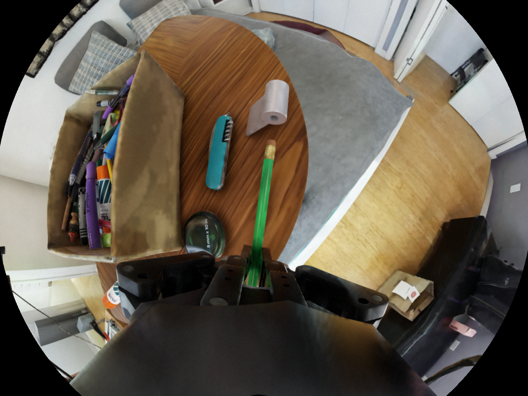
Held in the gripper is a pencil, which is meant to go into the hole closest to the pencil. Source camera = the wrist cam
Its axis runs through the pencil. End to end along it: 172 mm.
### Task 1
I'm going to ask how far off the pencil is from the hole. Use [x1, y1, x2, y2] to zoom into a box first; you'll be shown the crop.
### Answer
[240, 90, 340, 190]
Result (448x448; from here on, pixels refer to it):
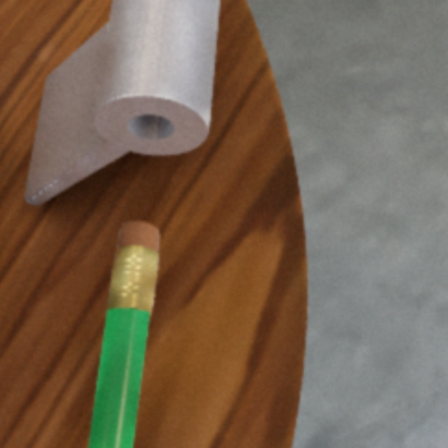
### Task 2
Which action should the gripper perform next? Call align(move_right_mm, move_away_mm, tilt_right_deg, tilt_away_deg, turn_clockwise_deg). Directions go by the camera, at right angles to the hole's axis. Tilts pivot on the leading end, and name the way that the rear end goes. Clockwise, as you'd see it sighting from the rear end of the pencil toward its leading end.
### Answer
align(-0.3, 3.7, 0, -1, 0)
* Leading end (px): (140, 226)
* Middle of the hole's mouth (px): (151, 127)
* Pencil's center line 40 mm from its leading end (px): (115, 417)
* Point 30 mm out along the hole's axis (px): (136, 249)
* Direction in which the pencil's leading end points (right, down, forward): [0.13, -0.99, 0.11]
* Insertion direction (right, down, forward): [0.12, -0.98, 0.12]
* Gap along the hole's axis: 26.5 mm
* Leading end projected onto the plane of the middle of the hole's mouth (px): (153, 118)
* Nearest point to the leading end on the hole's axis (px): (138, 233)
